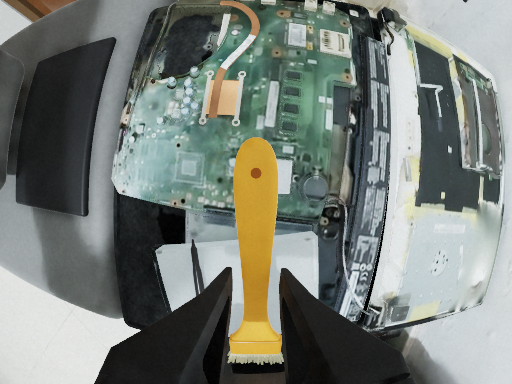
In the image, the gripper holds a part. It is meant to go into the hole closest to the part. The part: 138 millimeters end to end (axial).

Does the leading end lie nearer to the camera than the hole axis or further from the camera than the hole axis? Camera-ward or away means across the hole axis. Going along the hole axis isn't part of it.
Further

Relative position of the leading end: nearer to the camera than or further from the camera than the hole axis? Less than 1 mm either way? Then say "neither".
Further

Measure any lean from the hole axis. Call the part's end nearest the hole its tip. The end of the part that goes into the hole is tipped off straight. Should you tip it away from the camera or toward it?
toward

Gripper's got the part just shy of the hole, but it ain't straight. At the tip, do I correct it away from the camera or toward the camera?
Toward

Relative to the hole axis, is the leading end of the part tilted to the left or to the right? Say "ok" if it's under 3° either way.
Left

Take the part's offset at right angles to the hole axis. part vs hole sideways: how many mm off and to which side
2.1 mm, left

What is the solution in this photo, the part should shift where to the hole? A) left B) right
B

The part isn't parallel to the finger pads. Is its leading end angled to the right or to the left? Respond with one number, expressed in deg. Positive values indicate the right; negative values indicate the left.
1

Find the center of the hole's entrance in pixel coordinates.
(259, 367)

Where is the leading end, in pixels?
(255, 360)

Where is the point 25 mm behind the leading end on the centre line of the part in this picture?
(255, 338)

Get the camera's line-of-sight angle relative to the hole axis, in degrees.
43°

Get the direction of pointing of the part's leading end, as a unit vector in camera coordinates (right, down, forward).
[0.00, 0.98, 0.20]

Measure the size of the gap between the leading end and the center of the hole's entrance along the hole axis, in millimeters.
6.6 mm

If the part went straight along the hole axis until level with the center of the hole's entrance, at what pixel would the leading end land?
(256, 366)
